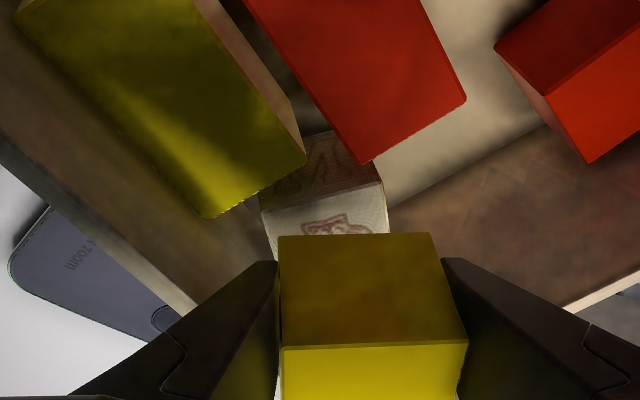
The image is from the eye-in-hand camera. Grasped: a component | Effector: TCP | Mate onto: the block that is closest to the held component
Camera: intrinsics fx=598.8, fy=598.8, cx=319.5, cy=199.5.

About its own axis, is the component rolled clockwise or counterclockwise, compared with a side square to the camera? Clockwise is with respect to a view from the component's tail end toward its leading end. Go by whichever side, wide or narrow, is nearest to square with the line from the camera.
Clockwise
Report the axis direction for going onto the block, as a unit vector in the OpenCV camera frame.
[-0.18, -0.60, 0.78]
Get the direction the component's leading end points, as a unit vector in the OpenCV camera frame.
[-0.08, -0.58, 0.81]
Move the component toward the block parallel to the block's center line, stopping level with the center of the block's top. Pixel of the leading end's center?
(325, 211)
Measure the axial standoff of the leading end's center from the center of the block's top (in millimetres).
25.5 mm
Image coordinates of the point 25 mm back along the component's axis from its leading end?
(367, 392)
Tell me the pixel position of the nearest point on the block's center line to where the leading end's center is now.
(355, 320)
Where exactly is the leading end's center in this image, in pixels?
(350, 288)
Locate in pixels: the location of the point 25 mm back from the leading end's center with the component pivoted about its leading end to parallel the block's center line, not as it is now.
(382, 393)
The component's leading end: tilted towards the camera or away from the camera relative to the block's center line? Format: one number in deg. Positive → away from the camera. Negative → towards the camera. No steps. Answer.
3.0
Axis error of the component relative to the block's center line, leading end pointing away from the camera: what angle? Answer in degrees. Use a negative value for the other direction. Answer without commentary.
3.0
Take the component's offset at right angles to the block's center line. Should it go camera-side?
No.
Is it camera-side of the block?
Yes.
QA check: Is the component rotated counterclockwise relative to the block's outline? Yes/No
No
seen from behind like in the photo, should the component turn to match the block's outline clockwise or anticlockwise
anticlockwise
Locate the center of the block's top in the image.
(332, 242)
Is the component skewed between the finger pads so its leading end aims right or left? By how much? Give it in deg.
Left, 3.4 degrees
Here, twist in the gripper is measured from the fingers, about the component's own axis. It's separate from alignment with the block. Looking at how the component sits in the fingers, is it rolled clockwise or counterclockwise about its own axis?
Clockwise
